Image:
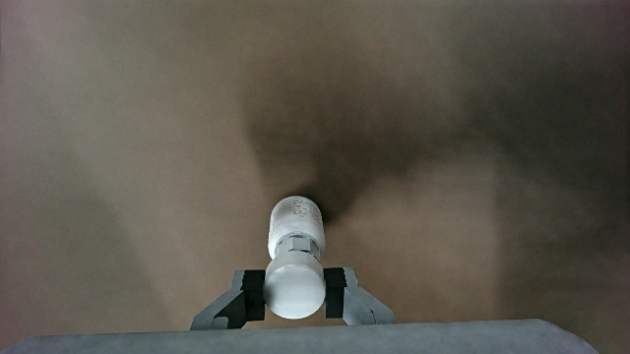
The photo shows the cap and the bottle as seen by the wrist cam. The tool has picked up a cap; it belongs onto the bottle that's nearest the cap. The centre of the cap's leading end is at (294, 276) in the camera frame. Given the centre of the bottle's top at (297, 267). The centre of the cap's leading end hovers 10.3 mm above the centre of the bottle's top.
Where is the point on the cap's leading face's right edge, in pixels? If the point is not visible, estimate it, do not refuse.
(323, 275)
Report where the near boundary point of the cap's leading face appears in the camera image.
(294, 250)
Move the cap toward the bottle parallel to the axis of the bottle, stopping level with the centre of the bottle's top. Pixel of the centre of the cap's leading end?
(294, 264)
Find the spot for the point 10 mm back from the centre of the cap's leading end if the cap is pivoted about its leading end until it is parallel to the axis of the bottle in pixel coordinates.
(294, 290)
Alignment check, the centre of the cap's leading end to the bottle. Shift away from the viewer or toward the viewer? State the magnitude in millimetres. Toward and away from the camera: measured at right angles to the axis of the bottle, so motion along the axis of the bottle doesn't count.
Away, 2.0 mm
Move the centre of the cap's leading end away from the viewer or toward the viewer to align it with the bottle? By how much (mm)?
Away, 2.0 mm
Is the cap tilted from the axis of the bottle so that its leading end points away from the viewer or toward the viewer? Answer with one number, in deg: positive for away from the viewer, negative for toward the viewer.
+7
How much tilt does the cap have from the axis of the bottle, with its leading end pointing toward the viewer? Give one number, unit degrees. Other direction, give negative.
-7
